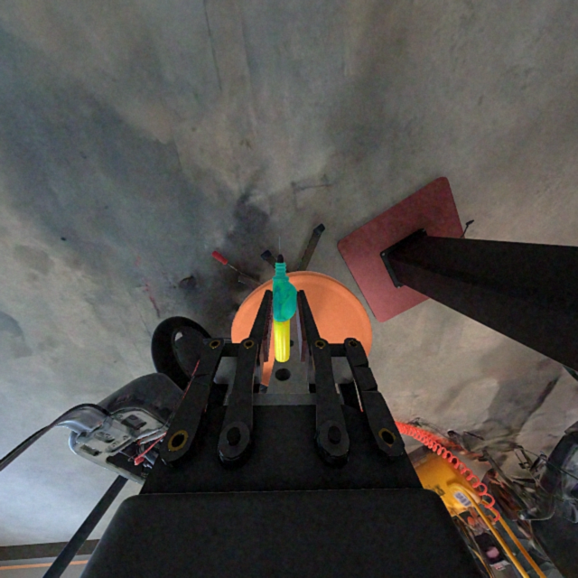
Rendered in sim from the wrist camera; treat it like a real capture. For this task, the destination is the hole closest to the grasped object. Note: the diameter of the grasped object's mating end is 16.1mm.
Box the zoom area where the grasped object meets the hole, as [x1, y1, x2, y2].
[210, 310, 320, 420]
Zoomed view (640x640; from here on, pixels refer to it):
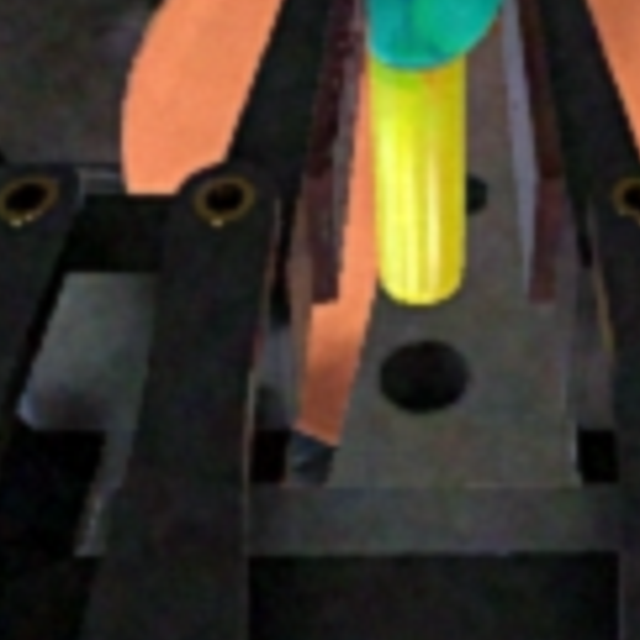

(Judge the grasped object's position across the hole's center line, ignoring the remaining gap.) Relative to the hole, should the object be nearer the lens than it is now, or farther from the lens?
Farther

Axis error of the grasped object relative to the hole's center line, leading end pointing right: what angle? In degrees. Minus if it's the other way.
-0.9

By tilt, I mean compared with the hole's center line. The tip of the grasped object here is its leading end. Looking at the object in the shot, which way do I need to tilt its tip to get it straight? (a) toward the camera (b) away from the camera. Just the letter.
b

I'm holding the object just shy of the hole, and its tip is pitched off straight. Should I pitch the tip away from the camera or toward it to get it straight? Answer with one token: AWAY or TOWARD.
AWAY

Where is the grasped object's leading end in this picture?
[421, 287]

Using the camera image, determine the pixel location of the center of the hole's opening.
[424, 375]

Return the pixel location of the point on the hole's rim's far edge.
[423, 341]

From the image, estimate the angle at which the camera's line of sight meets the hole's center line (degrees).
44.1 degrees

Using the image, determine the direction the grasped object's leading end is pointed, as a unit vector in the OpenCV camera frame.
[0.01, 0.96, 0.27]

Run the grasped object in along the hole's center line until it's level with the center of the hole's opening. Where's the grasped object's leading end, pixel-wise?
[427, 425]

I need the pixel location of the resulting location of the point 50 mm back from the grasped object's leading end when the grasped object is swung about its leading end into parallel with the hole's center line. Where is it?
[412, 56]
